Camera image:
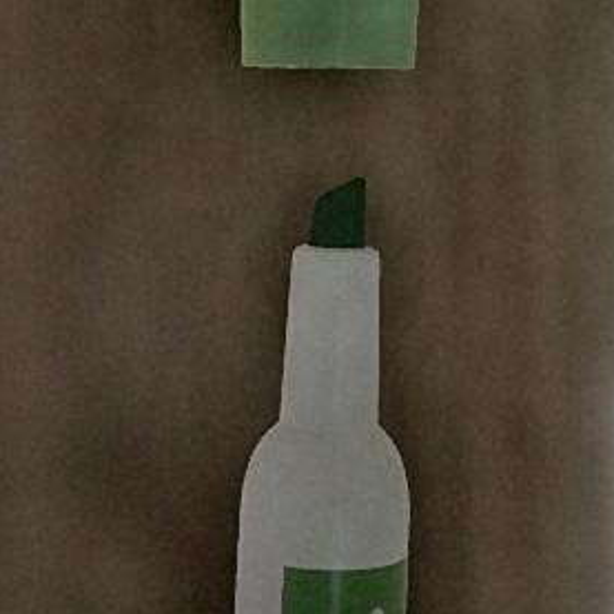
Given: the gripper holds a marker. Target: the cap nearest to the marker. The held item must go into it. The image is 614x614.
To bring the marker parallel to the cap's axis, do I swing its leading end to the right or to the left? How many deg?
Left, 1°
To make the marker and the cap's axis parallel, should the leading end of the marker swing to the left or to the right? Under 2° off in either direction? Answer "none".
none
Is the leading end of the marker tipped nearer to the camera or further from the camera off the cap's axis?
Further
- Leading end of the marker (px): (348, 175)
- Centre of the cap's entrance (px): (328, 67)
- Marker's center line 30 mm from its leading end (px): (334, 496)
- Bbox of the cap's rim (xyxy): [275, 66, 380, 68]
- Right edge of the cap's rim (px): (381, 68)
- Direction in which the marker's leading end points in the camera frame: [0.04, -0.98, -0.18]
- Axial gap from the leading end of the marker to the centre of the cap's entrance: 9.6 mm
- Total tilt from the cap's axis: 3°
